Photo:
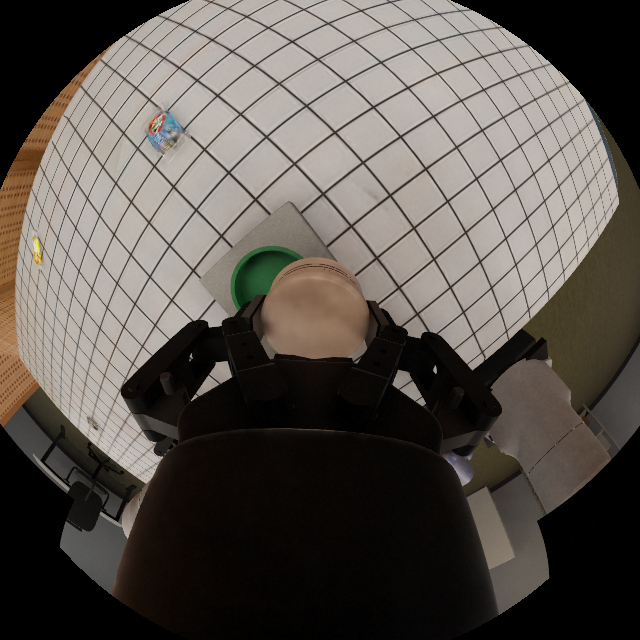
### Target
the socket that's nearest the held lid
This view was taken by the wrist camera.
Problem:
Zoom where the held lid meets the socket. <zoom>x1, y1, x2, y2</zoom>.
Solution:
<zoom>180, 160, 440, 420</zoom>
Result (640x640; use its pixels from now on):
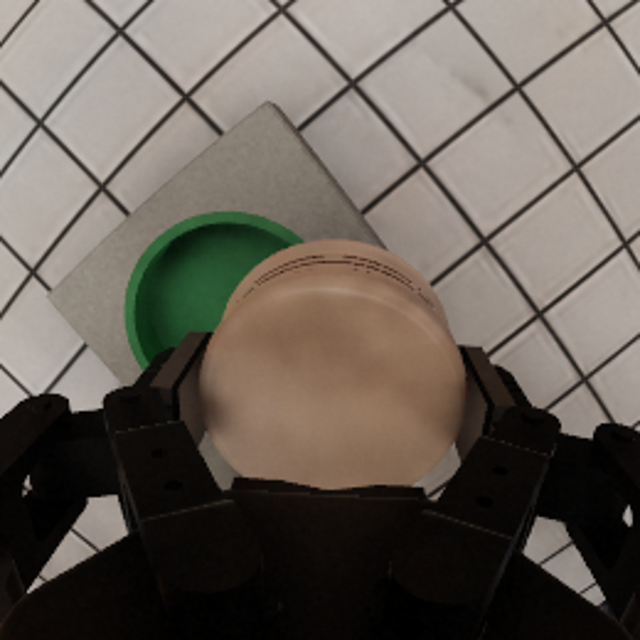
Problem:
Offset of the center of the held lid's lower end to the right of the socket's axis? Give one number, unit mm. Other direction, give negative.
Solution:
33.1
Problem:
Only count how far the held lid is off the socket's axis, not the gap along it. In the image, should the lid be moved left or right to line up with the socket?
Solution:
Left
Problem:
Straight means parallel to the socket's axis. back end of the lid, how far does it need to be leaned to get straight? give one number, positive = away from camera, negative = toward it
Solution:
-6°
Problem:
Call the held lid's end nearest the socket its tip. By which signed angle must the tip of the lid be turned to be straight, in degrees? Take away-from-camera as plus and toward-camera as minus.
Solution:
+6°
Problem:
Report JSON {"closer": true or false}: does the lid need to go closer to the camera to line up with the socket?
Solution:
{"closer": false}
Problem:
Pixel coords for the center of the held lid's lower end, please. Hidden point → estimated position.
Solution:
(334, 350)
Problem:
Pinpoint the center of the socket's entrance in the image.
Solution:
(229, 322)
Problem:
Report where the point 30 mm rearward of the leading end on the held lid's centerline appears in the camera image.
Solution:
(332, 408)
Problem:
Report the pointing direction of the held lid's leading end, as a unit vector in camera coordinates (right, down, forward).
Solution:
[0.01, -0.52, 0.85]
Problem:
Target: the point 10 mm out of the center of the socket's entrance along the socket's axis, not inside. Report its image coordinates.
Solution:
(223, 332)
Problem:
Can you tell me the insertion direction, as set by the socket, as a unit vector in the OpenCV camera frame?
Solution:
[-0.01, -0.42, 0.91]
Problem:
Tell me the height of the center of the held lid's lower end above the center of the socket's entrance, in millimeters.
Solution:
30.2 mm
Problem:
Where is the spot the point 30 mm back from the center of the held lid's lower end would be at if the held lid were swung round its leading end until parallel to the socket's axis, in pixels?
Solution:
(334, 396)
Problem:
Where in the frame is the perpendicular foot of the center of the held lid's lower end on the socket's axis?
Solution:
(211, 355)
